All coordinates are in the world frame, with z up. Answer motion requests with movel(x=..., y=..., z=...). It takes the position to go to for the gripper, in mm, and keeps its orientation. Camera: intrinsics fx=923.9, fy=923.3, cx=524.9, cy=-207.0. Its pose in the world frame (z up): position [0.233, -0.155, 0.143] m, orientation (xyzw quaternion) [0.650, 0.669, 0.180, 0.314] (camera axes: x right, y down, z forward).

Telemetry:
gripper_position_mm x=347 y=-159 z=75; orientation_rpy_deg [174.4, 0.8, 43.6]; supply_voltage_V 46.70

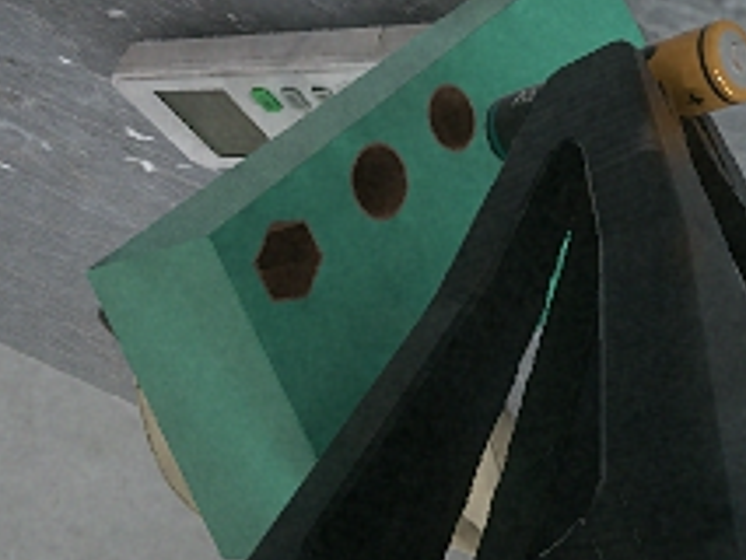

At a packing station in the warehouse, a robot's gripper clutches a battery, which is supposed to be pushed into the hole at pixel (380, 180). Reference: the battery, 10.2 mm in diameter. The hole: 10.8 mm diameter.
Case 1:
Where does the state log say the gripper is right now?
x=347 y=-159 z=75

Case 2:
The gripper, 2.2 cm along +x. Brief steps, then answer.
Now at x=347 y=-159 z=75
Move by x=22 y=0 z=0
x: 347 + 22 = 369
y: -159 + 0 = -159
z: 75 + 0 = 75
Answer: movel(x=369, y=-159, z=75)

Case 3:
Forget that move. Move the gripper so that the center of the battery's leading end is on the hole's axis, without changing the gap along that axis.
movel(x=344, y=-162, z=81)
